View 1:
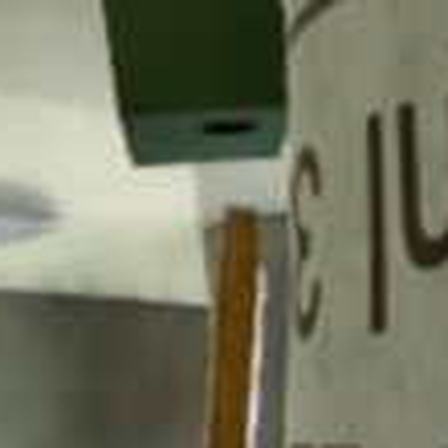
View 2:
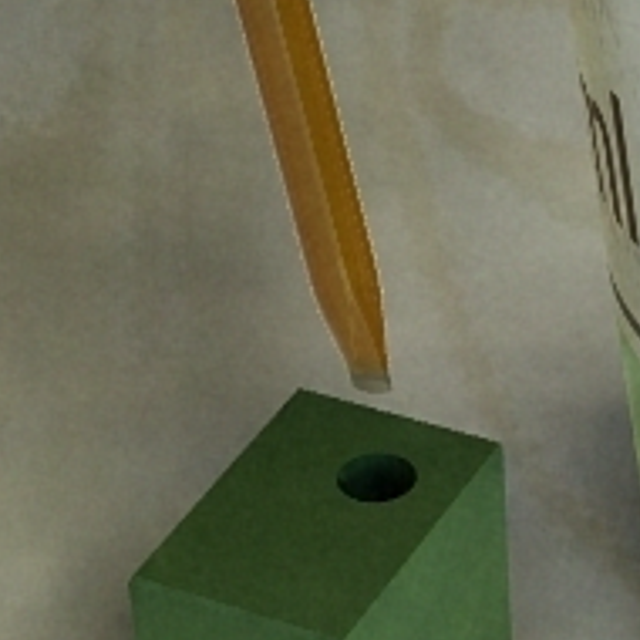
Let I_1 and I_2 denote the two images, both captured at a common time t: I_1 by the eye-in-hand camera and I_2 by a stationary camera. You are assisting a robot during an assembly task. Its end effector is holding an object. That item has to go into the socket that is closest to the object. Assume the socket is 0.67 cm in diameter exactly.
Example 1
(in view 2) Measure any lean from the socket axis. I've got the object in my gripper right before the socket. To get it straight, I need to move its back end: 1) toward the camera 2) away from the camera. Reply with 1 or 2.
1

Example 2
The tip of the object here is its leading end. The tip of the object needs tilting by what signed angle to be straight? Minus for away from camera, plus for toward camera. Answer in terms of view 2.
-2°

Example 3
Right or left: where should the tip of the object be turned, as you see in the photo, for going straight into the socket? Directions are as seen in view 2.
left

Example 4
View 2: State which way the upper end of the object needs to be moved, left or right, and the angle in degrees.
Right, 9 degrees
